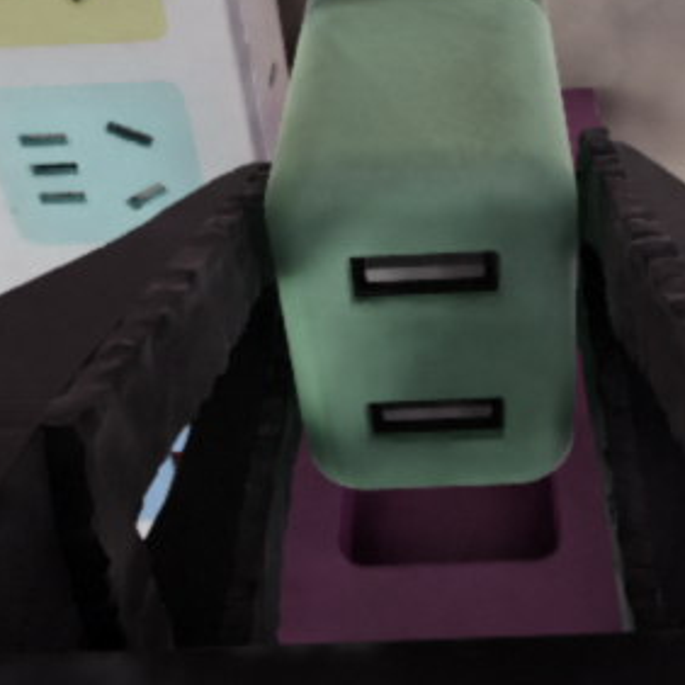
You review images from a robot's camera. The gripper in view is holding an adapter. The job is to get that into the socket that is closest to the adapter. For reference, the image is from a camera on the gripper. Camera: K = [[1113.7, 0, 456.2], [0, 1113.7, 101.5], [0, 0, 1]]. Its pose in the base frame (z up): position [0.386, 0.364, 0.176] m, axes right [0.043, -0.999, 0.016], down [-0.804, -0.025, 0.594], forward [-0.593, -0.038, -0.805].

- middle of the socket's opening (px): (448, 409)
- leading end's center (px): (443, 337)
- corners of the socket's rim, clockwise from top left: (357, 291), (537, 284), (564, 559), (336, 567)
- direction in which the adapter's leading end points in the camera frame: [0.05, 0.84, 0.54]
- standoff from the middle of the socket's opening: 26 mm
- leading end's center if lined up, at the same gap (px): (438, 275)
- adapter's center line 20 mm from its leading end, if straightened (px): (433, 211)
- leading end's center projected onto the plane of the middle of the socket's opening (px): (453, 472)

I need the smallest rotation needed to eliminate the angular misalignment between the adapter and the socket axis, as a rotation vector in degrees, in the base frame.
[0, -4, 0]

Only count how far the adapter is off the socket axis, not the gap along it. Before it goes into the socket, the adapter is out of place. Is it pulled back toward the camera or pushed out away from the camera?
Pulled back

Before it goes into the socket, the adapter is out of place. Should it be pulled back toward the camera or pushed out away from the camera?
Pushed out

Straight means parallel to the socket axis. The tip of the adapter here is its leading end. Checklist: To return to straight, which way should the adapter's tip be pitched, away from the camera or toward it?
The tip should be pitched 4° away from the camera.

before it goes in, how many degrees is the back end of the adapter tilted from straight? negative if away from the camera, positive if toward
-4°

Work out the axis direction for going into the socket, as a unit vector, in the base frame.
[-1.00, -0.09, 0.00]

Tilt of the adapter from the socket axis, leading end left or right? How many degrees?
0°

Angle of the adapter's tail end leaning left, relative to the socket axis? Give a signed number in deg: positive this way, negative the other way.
0

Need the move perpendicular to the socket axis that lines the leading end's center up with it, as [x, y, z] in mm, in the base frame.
[0.0, 0.5, -10.3]
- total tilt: 4°
